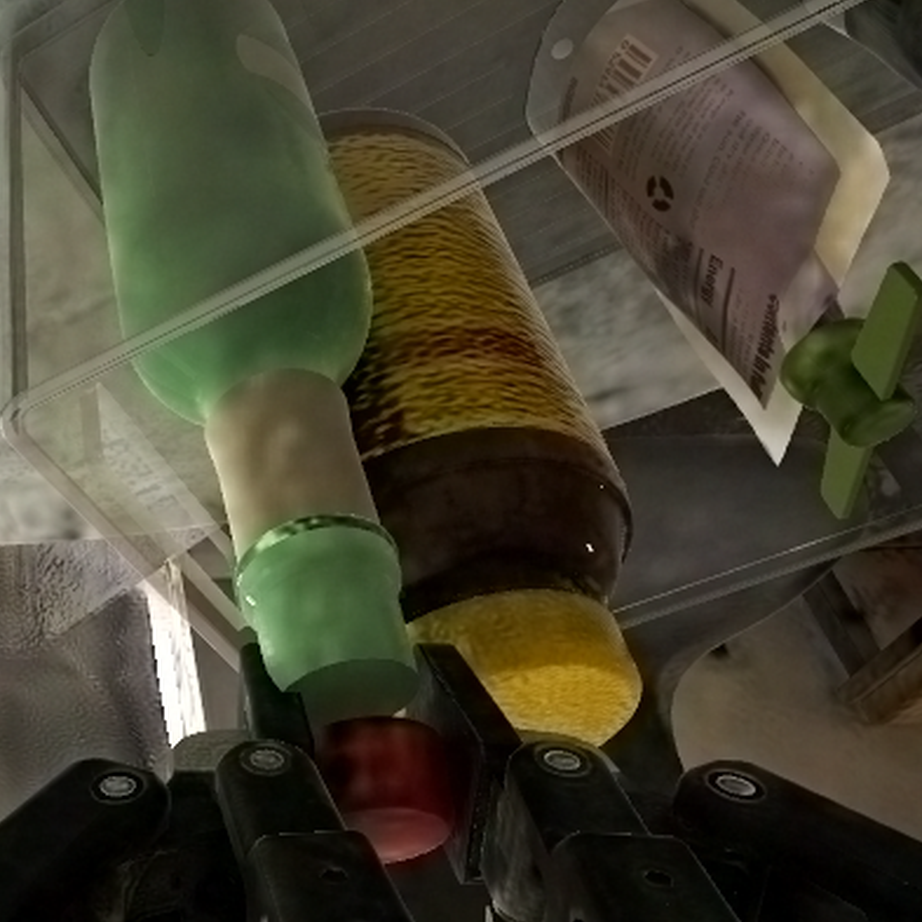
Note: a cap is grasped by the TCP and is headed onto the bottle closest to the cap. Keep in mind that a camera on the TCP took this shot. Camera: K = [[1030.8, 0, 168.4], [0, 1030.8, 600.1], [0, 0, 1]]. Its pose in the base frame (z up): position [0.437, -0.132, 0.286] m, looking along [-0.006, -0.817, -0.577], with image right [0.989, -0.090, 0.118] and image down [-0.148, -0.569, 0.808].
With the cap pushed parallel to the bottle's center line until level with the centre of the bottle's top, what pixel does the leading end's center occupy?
[353, 719]
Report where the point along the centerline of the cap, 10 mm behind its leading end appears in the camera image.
[370, 816]
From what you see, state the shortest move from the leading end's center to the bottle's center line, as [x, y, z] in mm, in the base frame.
[-1.2, 6.9, 0.0]
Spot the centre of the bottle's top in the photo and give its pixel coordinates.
[347, 698]
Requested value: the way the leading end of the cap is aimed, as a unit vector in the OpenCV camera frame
[-0.03, -0.82, 0.58]
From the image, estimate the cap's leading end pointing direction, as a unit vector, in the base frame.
[0.09, 0.00, -1.00]
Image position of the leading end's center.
[361, 753]
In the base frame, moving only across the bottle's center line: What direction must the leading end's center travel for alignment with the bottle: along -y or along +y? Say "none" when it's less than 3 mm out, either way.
+y
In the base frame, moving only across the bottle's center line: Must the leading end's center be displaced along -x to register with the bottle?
Yes
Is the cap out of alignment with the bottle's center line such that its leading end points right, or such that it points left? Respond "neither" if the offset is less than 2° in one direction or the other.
Right
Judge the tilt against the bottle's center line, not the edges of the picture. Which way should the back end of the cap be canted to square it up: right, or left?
It should be canted right.
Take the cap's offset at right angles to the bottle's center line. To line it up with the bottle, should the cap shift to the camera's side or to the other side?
the camera's side
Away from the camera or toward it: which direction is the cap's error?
Away from the camera.
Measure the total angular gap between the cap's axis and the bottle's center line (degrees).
5°
